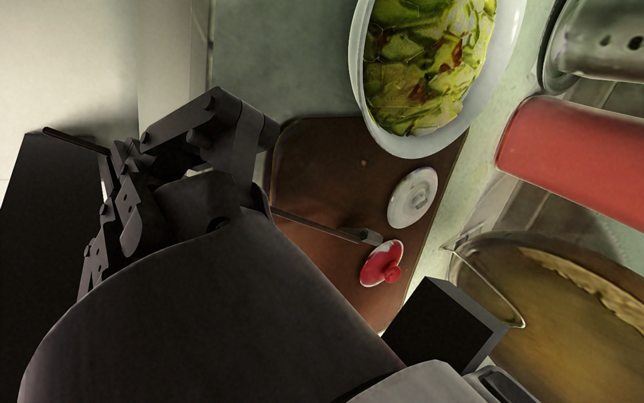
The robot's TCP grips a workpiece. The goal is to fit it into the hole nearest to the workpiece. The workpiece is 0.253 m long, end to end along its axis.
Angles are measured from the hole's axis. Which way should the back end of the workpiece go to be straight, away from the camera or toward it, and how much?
Toward the camera, 3 degrees.
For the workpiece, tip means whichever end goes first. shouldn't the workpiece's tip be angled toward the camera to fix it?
no
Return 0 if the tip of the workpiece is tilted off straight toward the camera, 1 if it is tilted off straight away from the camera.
0
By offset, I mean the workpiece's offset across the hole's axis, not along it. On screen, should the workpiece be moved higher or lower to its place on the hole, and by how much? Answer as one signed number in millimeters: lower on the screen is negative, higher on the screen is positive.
+8 mm
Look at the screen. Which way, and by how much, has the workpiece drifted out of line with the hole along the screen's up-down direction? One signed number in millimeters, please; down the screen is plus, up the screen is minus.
+8 mm
